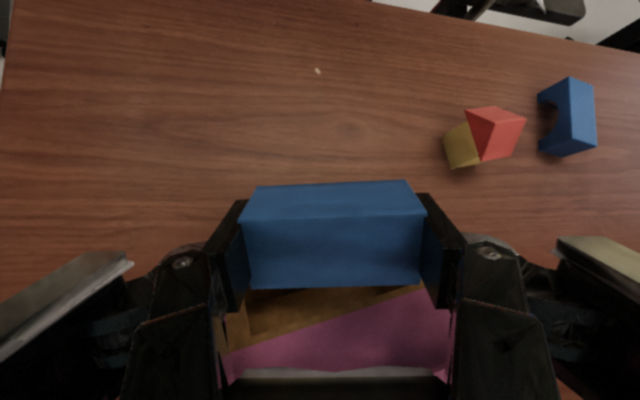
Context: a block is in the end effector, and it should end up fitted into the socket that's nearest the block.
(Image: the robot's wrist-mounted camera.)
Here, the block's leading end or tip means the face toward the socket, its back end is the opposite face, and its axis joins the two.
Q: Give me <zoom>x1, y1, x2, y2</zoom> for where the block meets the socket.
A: <zoom>220, 50, 570, 400</zoom>
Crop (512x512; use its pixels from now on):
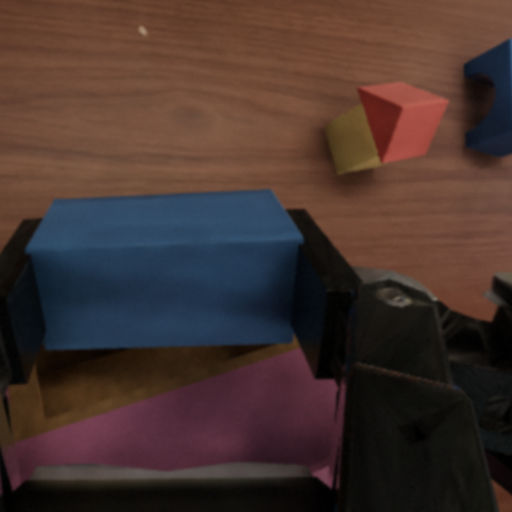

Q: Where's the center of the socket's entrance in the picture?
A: [148, 337]

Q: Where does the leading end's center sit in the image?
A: [166, 311]

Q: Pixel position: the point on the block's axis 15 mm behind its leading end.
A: [163, 263]

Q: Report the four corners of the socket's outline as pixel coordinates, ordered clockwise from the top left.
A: [27, 332], [219, 282], [279, 343], [43, 419]

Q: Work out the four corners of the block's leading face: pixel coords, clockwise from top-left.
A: [67, 285], [266, 277], [294, 345], [44, 351]

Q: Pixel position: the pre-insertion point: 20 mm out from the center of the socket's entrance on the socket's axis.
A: [144, 278]

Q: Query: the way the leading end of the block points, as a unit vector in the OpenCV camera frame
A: [0.06, 0.90, 0.42]

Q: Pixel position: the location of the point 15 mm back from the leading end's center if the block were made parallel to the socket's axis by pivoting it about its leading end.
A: [164, 263]

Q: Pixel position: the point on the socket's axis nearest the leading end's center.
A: [146, 307]

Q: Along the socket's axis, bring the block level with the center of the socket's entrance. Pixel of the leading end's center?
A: [167, 342]

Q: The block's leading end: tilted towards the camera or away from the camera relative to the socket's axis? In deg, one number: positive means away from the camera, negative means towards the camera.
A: 0.2

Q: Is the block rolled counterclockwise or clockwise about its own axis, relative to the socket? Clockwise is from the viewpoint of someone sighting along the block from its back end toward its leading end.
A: clockwise

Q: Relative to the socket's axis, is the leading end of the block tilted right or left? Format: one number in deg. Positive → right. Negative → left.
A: 0.5
